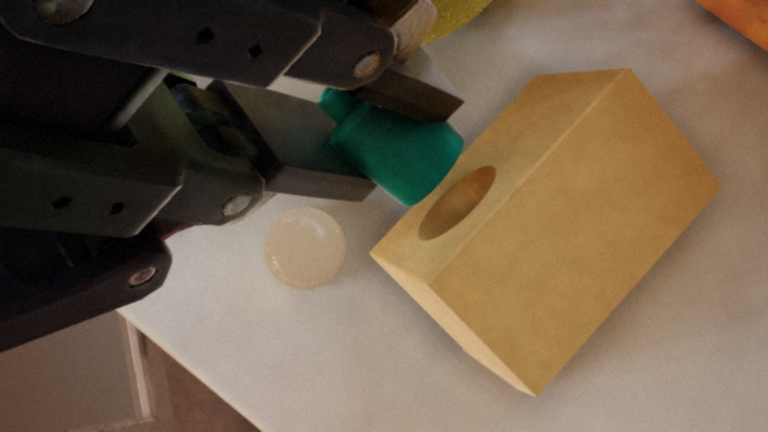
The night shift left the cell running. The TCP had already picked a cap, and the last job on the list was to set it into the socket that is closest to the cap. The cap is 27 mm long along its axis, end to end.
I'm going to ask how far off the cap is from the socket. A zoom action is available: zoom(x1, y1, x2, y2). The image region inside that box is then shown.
zoom(300, 20, 570, 290)
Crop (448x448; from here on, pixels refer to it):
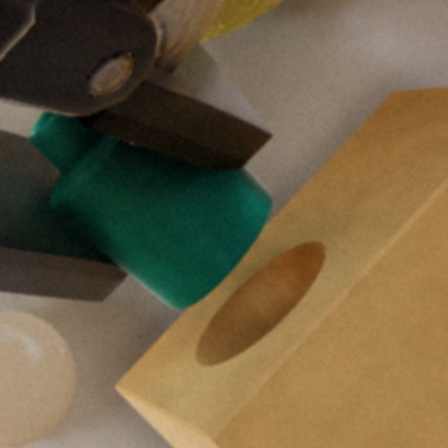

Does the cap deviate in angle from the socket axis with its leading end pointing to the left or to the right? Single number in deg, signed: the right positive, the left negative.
5

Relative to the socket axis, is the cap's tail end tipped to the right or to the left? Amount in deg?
5° left

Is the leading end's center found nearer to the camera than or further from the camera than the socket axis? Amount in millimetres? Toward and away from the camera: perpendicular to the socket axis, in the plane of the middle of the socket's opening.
5.9 mm further

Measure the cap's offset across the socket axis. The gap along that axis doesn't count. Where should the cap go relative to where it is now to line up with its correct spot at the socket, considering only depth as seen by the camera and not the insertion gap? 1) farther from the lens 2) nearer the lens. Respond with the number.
2

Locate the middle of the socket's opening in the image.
x=259, y=303

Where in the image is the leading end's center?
x=224, y=253

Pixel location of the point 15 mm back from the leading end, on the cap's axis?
x=133, y=172

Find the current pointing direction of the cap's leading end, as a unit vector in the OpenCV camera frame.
[0.73, 0.62, 0.27]

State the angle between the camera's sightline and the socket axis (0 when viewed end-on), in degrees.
70

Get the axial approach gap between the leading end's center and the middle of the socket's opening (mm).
5.6

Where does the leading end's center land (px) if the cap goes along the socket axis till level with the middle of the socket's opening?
x=254, y=285

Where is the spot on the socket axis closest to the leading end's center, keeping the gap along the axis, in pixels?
x=229, y=269
